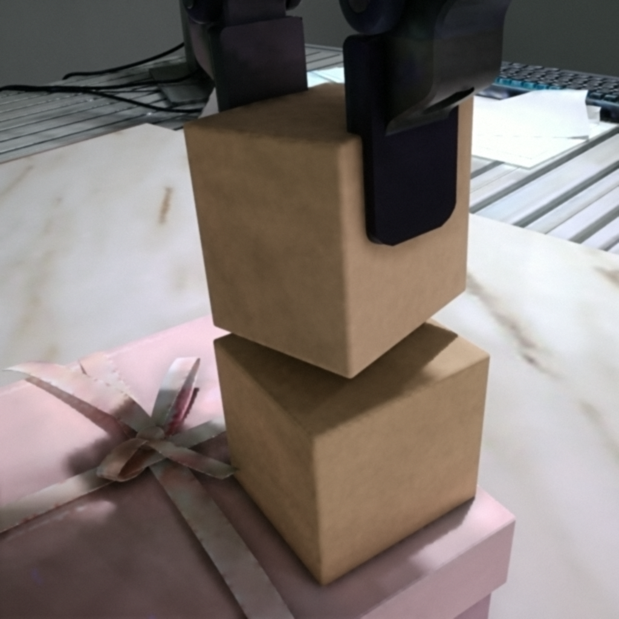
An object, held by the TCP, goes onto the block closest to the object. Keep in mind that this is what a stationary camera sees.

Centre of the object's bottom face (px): x=342, y=308
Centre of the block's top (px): x=346, y=345
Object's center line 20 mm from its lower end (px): x=338, y=232
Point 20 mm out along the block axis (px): x=344, y=275
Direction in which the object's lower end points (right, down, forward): [0.07, 0.88, 0.46]
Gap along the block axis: 11.0 mm
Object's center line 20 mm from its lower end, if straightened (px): x=340, y=234
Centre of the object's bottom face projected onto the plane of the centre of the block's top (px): x=343, y=346
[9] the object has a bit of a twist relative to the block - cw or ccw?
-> ccw
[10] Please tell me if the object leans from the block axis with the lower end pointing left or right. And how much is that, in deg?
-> Right, 1.1°
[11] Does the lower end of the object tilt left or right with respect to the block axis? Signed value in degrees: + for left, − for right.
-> -1.1
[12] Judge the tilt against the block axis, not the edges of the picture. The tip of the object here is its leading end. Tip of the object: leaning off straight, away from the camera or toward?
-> Toward
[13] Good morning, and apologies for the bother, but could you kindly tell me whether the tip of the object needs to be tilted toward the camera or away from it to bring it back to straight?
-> Away
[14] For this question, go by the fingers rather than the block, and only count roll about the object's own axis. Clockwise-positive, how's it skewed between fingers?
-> -12.9°
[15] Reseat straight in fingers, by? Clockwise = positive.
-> +12.9°
